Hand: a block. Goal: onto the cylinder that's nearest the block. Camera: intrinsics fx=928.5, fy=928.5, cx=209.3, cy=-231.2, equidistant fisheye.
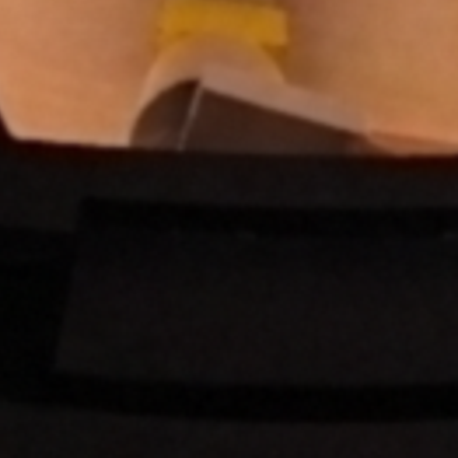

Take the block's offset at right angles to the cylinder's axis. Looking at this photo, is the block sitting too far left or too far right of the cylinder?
It's sitting too far right.

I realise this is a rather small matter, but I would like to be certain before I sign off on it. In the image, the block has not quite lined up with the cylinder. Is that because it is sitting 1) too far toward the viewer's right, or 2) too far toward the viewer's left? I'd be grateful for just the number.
1

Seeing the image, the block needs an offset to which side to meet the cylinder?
The left

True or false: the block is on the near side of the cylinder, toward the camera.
True

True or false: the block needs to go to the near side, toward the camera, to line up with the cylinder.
False

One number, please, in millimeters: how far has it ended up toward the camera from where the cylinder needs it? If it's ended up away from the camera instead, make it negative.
+1.8 mm
